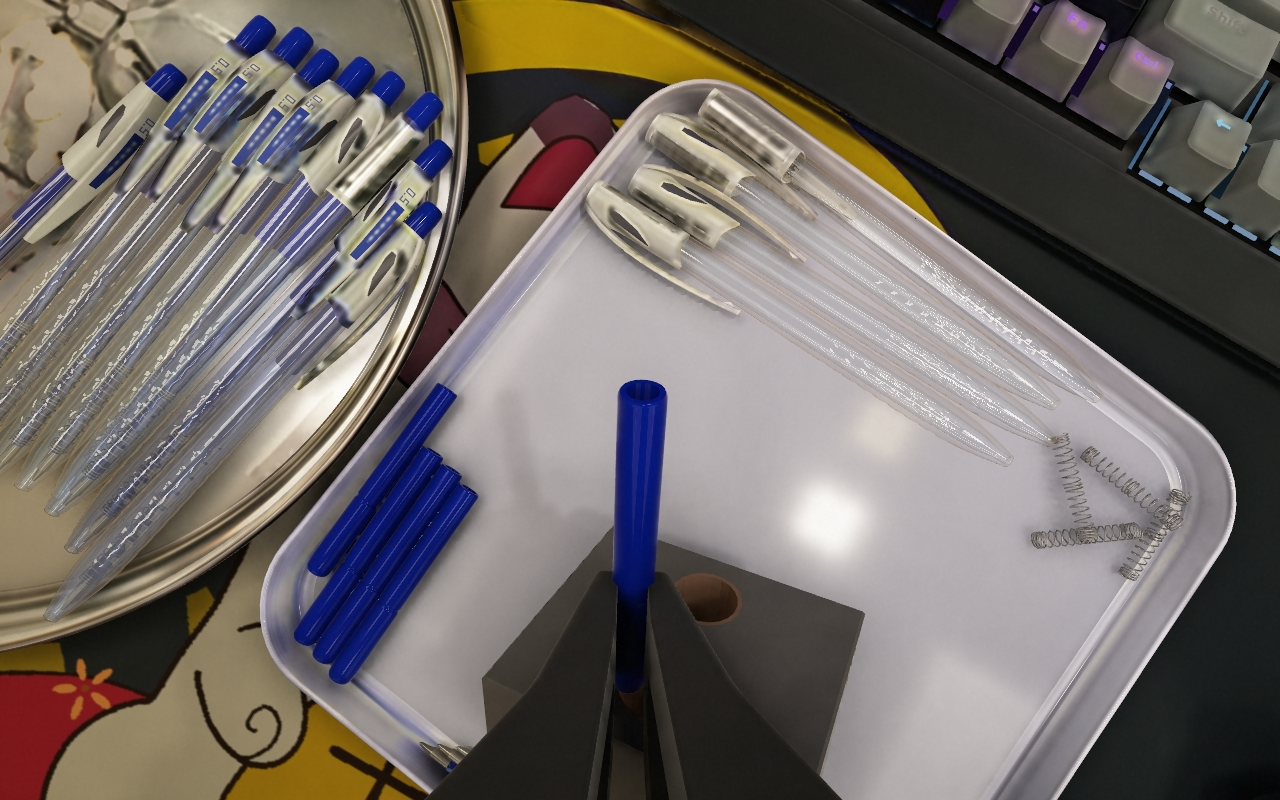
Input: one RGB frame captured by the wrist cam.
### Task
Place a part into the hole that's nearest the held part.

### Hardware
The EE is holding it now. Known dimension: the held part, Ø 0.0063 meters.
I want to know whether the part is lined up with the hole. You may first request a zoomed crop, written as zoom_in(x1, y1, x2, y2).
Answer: zoom_in(470, 530, 740, 800)
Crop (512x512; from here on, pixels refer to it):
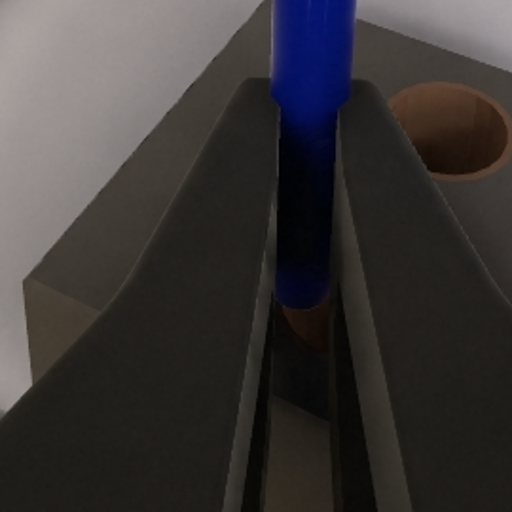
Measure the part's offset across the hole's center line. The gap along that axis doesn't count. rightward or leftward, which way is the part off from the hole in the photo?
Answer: leftward
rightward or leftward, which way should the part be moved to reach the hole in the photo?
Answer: rightward
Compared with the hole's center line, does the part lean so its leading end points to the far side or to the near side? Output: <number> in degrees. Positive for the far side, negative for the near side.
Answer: 4
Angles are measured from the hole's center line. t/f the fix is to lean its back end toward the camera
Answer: false
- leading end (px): (300, 287)
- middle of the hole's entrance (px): (351, 295)
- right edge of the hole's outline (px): (421, 300)
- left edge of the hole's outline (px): (280, 290)
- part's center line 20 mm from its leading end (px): (308, 127)
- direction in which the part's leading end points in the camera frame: [-0.04, 0.85, 0.53]
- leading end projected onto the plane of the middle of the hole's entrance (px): (299, 292)
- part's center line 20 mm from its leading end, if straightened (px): (308, 114)
